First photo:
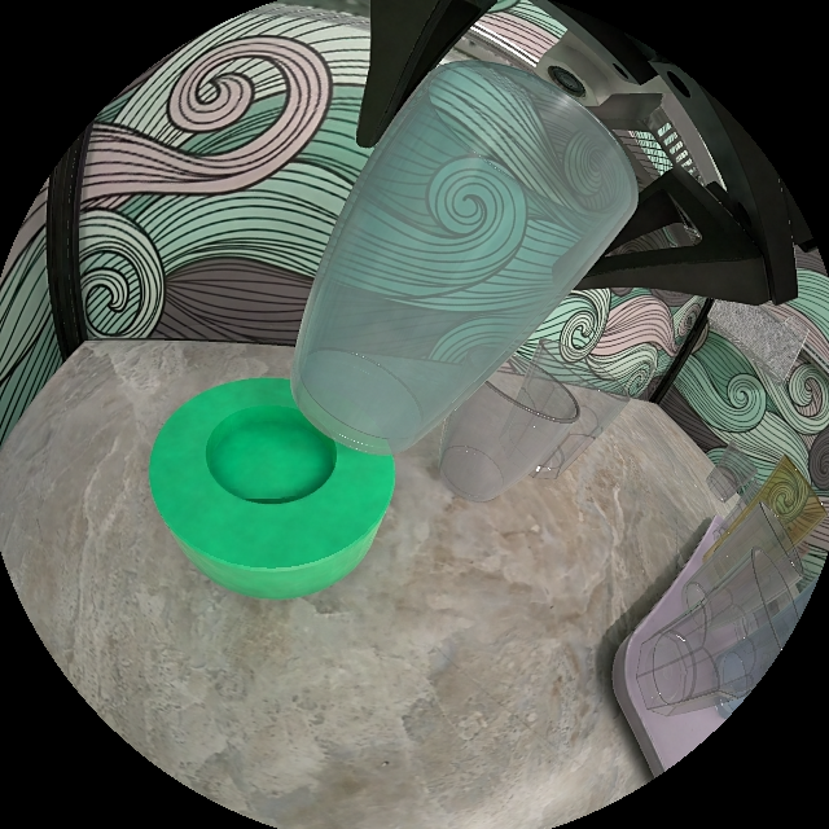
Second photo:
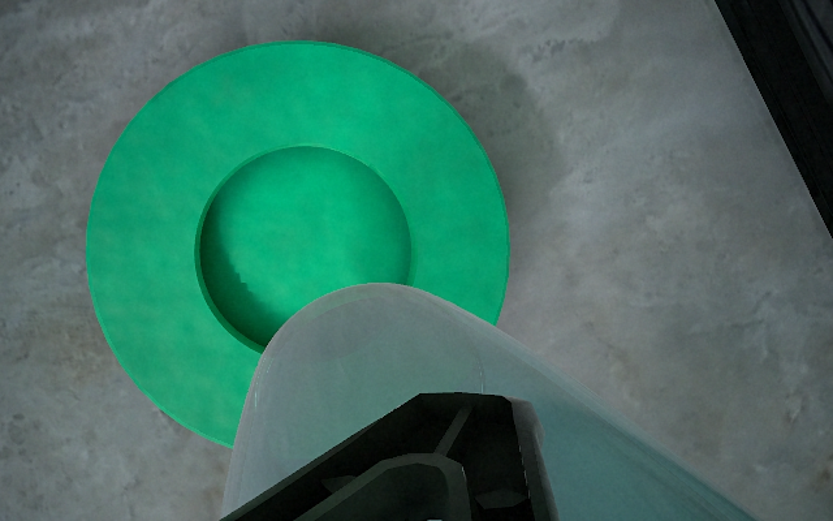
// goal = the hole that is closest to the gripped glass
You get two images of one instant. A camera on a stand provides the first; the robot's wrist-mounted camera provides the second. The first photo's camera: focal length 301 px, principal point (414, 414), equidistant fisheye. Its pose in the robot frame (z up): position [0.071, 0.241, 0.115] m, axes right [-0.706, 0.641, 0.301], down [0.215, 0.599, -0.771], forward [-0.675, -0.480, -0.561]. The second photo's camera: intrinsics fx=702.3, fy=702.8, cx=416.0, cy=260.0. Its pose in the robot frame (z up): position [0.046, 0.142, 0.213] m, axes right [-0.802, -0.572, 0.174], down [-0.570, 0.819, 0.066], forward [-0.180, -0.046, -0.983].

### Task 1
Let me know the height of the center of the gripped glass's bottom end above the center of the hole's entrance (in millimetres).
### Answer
31 mm

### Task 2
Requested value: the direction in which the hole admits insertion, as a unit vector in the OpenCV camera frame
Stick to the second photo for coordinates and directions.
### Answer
[-0.17, -0.07, 0.98]

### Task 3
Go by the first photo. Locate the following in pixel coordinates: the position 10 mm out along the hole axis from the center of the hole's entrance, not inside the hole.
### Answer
(270, 431)

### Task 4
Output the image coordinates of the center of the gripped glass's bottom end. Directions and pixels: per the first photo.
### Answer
(356, 402)

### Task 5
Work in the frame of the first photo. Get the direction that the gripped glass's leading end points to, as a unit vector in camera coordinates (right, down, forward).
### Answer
[-0.53, 0.71, 0.46]

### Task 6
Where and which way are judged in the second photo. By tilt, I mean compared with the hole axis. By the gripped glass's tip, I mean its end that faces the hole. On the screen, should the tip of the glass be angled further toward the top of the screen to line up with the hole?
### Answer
No

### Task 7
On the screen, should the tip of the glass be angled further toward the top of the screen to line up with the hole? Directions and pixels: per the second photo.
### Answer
No

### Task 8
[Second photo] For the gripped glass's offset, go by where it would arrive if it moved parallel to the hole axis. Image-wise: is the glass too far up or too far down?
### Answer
Too far down

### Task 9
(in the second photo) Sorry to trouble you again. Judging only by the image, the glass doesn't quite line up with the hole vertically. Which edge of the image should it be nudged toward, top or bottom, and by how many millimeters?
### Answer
Top, 31 mm

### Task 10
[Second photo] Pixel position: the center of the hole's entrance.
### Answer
(309, 254)

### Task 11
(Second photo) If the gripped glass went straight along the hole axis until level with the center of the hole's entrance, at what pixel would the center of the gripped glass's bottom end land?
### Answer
(358, 363)

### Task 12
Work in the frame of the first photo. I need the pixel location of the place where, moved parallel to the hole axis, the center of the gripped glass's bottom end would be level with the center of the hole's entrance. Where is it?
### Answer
(344, 455)

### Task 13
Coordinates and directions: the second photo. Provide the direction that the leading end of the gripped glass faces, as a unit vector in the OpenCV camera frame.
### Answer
[-0.26, -0.29, 0.92]

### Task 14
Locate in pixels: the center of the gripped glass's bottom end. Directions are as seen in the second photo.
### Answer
(369, 390)

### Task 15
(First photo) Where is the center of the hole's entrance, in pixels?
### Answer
(271, 447)

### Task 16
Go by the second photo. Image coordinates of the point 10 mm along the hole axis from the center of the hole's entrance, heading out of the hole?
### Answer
(310, 256)

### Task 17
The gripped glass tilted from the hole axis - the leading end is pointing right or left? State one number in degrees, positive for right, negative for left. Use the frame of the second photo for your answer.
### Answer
-5

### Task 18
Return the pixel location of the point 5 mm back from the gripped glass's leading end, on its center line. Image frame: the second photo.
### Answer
(374, 400)

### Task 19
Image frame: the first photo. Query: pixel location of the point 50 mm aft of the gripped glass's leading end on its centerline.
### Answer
(423, 293)
